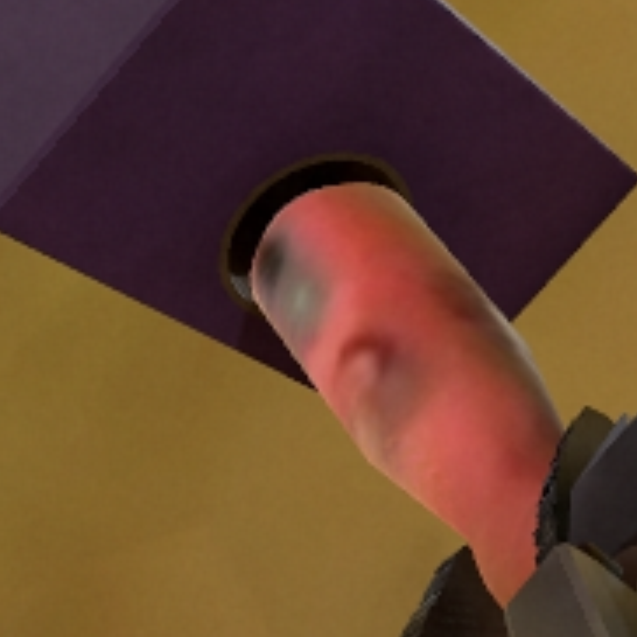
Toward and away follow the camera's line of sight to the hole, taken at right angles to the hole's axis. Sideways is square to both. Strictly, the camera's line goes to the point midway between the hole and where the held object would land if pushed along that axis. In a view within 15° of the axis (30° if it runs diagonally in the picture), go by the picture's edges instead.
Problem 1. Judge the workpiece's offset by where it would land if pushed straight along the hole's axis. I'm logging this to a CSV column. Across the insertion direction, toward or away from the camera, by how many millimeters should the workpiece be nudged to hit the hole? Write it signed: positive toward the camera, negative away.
-3.7
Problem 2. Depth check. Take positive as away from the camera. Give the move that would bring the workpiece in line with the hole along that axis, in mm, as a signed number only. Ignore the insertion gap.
+3.7
